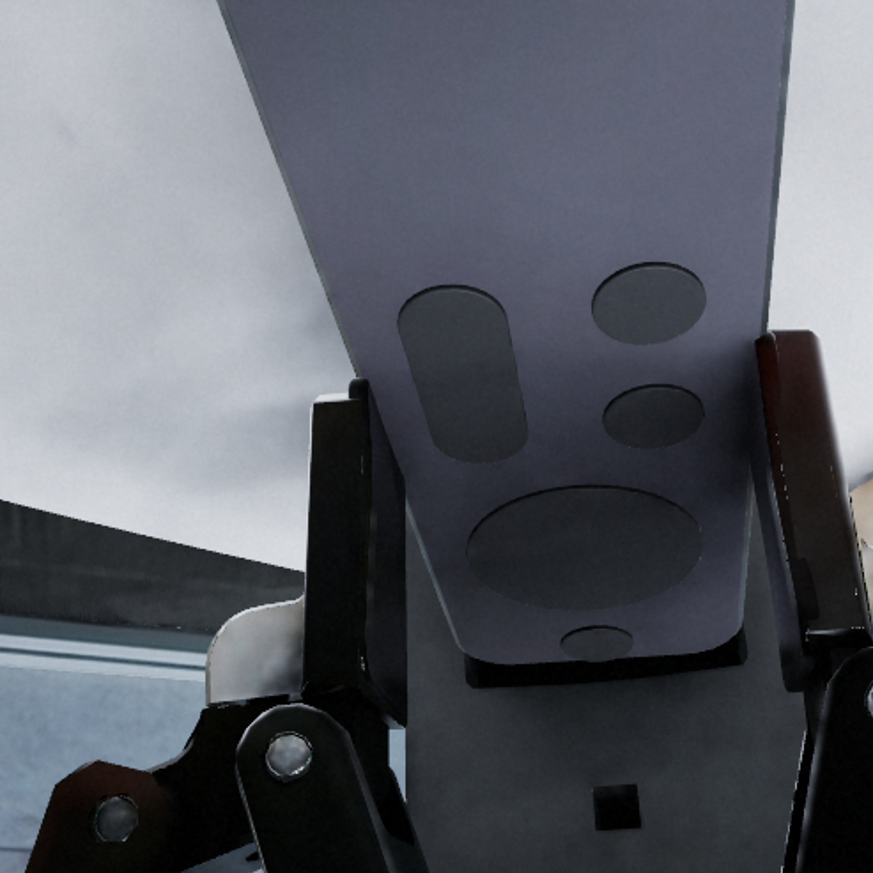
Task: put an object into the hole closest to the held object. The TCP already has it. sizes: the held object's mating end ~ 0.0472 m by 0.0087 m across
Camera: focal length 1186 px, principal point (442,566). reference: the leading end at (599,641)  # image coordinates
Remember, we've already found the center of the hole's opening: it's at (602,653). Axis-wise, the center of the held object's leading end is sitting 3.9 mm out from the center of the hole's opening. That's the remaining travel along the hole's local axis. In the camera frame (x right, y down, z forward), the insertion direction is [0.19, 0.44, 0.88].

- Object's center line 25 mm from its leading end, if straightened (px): (587,579)
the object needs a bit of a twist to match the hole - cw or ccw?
ccw
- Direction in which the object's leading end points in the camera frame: [0.18, 0.50, 0.85]
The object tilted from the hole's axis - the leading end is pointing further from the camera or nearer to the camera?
Nearer
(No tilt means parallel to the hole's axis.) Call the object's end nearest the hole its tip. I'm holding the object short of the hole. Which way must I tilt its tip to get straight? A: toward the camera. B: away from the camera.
B
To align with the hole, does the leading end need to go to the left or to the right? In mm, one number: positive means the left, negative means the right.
-0.2
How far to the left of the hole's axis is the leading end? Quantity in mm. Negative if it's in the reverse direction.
0.2
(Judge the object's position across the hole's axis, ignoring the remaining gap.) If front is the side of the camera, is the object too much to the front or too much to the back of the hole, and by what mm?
Too much to the back, 0.7 mm.
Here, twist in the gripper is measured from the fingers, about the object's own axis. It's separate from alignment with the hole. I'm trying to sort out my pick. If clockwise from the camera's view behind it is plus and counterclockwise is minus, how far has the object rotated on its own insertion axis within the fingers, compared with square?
2°
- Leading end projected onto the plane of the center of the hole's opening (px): (600,649)
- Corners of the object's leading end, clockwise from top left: (489,628), (710,613), (714,655), (489,669)
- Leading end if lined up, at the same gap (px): (601,645)
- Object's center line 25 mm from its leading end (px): (588,568)
